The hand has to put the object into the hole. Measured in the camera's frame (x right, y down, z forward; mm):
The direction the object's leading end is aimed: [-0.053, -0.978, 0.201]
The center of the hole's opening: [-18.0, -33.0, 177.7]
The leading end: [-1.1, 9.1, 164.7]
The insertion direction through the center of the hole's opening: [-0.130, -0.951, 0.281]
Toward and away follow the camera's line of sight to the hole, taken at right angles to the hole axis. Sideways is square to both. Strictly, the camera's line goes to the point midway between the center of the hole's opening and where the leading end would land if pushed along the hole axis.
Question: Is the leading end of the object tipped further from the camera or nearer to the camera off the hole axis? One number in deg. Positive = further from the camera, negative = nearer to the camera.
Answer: -5
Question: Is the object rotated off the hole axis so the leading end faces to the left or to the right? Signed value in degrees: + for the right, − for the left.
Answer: +4
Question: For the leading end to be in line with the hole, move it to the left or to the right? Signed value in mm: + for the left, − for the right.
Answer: +11.0
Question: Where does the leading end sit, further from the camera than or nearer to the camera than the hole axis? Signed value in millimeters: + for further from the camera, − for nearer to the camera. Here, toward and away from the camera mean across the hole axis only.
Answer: -0.7
